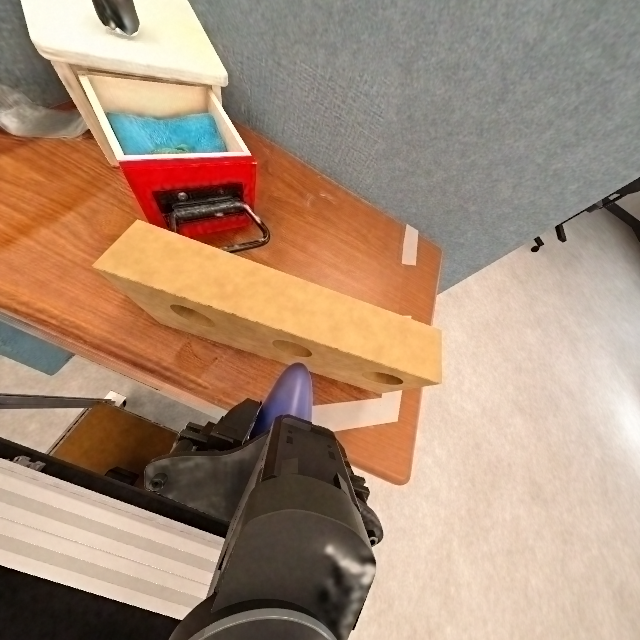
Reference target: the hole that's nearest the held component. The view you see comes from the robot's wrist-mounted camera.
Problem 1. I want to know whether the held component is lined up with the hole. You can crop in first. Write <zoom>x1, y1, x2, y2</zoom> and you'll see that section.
<zoom>250, 340, 360, 450</zoom>
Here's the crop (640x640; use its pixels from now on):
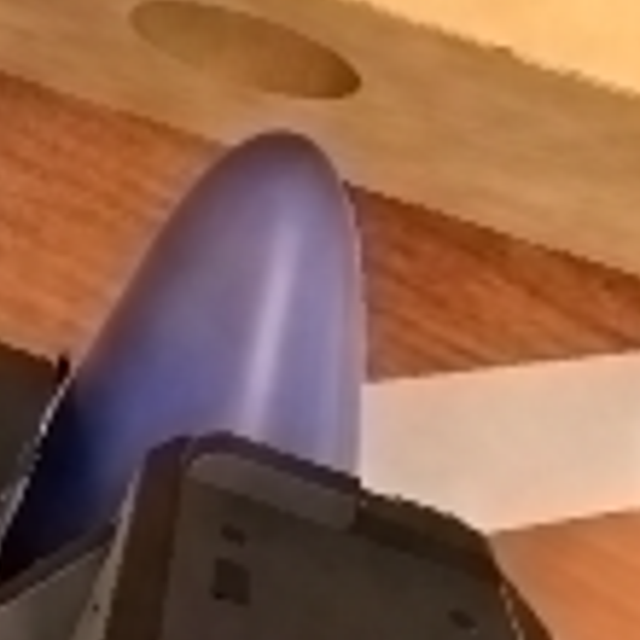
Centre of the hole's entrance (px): (244, 52)
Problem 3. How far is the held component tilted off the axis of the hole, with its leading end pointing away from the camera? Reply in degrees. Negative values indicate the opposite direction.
+1.7
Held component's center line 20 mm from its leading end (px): (251, 283)
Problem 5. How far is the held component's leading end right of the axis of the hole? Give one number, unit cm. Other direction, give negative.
+0.99
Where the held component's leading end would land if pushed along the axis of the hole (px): (314, 70)
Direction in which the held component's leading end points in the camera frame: [0.23, -0.85, 0.47]
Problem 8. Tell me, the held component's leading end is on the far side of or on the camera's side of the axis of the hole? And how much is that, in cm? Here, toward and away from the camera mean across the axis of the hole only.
Hard to tell from this view: somewhere between 0.80 cm to the camera's side and 0.40 cm to the far side. I'd look again from closer, or from another side.
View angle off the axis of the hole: 73.5°
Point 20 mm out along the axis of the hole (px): (197, 192)
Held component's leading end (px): (294, 133)
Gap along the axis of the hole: 0.92 cm
